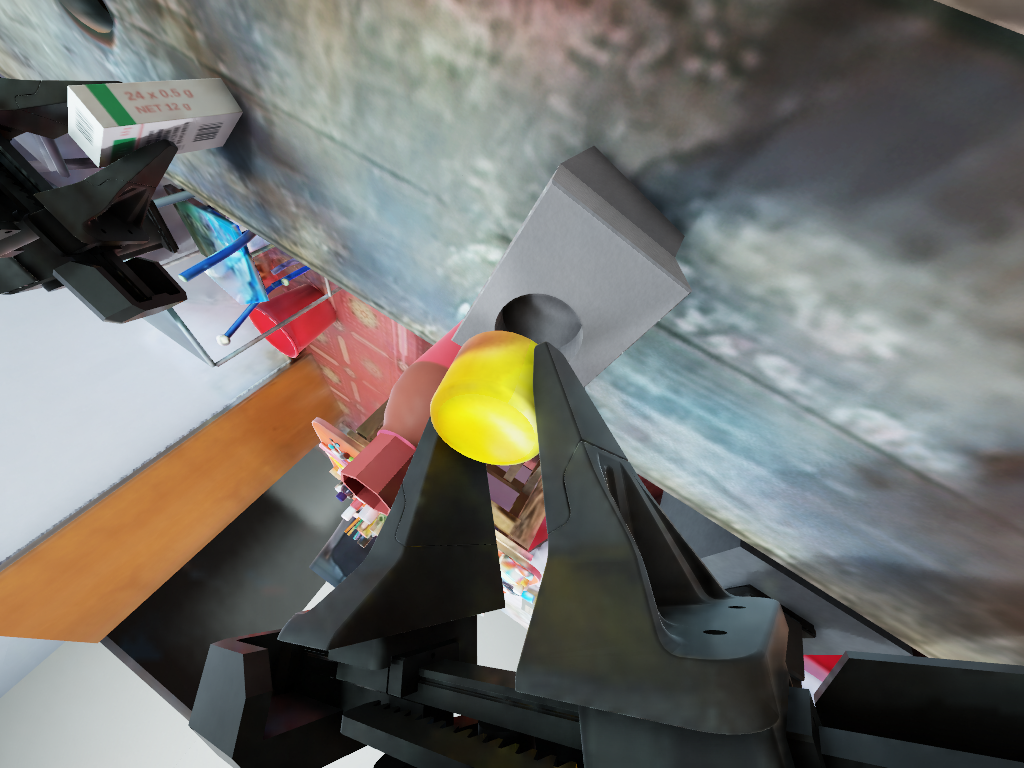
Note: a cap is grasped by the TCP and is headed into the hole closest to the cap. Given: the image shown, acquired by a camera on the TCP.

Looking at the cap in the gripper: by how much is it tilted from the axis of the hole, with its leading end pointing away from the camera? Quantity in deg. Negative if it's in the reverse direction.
-3
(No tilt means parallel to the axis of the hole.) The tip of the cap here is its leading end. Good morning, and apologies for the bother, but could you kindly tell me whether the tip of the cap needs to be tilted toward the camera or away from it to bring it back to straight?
Away
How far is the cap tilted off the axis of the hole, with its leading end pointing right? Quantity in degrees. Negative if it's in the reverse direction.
2
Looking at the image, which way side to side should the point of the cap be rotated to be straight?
Left
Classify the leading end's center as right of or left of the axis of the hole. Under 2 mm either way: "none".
left
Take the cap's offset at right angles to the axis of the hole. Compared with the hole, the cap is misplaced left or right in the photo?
Left
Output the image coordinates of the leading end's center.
(507, 371)
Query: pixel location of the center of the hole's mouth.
(537, 335)
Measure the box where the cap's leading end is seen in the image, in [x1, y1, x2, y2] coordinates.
[460, 328, 557, 406]
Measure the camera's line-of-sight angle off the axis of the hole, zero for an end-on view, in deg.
32
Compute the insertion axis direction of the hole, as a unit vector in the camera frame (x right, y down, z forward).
[0.18, -0.63, 0.76]
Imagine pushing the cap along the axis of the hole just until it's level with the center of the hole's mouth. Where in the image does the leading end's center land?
(521, 328)
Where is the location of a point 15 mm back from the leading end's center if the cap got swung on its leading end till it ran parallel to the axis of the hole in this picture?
(498, 401)
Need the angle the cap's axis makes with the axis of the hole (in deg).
4
